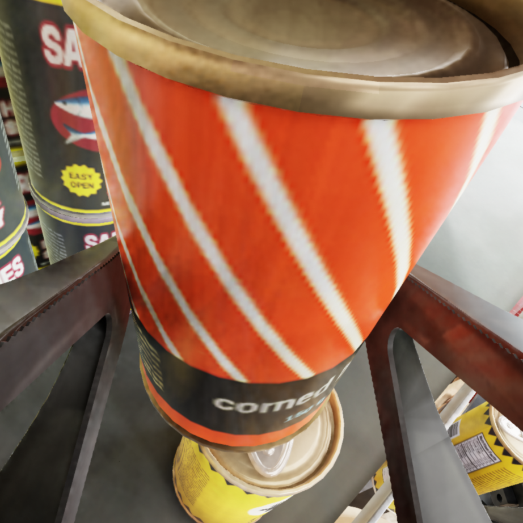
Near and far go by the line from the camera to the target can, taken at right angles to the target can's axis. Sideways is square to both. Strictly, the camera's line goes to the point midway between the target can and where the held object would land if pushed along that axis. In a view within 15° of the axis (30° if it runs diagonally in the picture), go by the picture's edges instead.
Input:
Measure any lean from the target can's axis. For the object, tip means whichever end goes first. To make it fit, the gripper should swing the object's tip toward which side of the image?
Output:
Left

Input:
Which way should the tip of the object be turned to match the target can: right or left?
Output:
Left

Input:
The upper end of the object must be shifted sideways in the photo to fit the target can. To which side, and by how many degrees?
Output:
Right, 6°

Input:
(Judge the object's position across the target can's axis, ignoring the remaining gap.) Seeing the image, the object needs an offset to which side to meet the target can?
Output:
The right

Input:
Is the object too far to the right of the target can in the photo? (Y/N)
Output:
N
